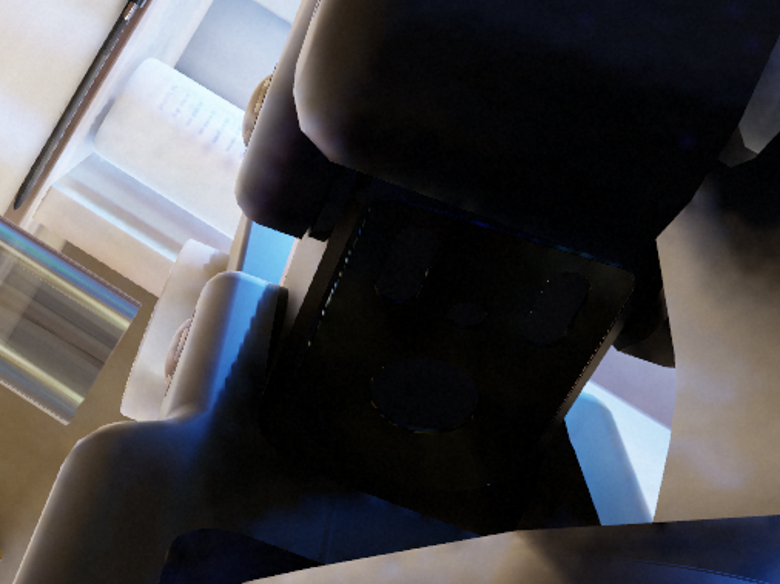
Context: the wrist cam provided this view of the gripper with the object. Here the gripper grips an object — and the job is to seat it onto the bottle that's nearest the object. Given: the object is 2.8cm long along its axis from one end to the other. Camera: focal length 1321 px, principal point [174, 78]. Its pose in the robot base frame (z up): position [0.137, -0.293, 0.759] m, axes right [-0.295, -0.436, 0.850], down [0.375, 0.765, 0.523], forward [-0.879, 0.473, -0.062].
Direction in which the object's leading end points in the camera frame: [-0.93, -0.35, 0.13]
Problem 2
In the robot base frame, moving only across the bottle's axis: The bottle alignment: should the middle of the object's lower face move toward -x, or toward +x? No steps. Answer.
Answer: +x
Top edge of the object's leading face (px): [189, 239]
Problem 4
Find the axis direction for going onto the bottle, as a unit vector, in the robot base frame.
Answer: [0.00, 0.00, -1.00]
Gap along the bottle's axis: 2.0 mm
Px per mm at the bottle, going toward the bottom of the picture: 10.9
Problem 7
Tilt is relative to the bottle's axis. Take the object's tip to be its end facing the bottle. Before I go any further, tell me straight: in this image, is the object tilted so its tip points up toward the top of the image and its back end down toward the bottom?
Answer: No
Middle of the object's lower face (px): [155, 325]
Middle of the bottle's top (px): [105, 364]
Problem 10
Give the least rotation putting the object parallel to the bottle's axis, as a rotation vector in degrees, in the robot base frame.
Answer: [-11, 2, 0]
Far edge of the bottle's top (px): [105, 362]
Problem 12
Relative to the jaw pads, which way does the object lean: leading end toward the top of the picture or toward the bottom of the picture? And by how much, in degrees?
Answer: Can't tell exactly from this view: somewhere between 21° up and 11° down. I'd look again from closer, or from another side.
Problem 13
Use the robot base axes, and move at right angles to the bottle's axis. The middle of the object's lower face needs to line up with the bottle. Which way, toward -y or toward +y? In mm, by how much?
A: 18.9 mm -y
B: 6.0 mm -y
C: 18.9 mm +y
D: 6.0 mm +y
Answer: D
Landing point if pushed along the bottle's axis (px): [136, 313]
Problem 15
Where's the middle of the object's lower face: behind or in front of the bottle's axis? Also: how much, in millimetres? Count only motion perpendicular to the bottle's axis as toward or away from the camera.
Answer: Can't tell exactly from this view: probably between 12.0 mm in front and 14.0 mm behind. I'd look again from closer, or from another side.
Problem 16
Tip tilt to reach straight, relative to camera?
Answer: 6° toward the camera.
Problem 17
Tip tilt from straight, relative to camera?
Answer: 6° away from the camera.
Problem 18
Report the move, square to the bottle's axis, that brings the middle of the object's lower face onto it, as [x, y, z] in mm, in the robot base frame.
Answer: [1.4, 6.0, 0.0]
